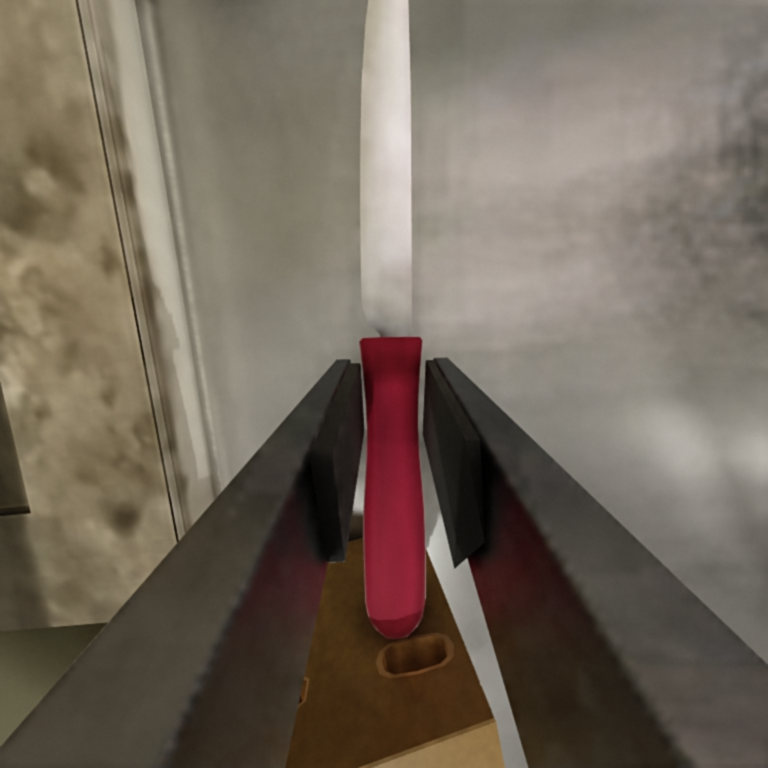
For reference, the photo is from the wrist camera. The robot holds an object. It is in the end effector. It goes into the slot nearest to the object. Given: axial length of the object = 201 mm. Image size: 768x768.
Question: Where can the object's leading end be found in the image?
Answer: [396, 632]
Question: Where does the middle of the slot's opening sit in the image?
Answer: [414, 654]
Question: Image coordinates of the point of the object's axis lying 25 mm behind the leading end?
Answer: [395, 568]
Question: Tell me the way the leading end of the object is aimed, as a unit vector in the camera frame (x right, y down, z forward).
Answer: [0.02, 0.99, 0.15]
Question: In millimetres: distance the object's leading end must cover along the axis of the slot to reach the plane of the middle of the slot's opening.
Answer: 4.0 mm
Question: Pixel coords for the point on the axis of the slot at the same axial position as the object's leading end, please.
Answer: [412, 642]
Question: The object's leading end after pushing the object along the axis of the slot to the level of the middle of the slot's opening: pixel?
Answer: [398, 642]
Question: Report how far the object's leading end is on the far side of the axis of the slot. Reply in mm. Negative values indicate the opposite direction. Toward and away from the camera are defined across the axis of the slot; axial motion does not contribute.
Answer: 5.0
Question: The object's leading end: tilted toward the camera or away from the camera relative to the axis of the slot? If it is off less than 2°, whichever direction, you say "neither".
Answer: away
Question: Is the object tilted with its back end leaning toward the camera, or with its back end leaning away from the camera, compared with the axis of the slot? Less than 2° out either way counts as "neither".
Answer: toward
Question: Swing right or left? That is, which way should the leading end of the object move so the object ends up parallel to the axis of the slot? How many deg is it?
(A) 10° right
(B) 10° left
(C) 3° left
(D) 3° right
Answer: A
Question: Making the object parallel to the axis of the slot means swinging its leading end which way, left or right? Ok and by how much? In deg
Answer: 10° right
